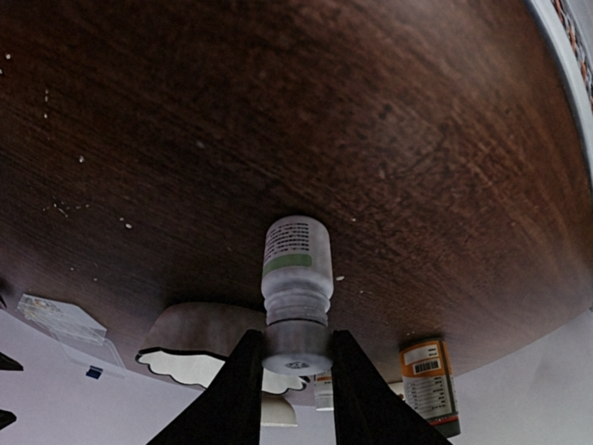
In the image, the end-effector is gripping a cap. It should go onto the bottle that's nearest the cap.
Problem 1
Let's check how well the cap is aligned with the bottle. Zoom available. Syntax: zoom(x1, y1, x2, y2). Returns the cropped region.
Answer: zoom(250, 300, 350, 400)
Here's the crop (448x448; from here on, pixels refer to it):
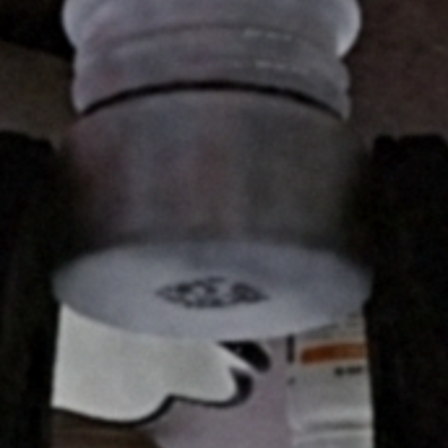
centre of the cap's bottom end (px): (212, 163)
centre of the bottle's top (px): (210, 141)
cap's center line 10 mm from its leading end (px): (211, 274)
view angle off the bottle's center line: 68°
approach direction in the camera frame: [0.01, -0.72, 0.70]
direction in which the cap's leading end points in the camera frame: [0.00, -0.65, 0.76]
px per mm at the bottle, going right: 12.1
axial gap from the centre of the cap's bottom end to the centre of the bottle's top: 2.0 mm
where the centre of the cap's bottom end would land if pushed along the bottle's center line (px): (212, 140)
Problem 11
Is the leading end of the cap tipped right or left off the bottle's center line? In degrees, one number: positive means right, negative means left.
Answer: 0
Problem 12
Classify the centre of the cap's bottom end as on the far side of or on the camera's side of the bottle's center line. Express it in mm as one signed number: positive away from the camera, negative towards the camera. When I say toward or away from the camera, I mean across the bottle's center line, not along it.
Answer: -0.3
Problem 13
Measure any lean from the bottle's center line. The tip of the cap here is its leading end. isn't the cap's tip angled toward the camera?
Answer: no
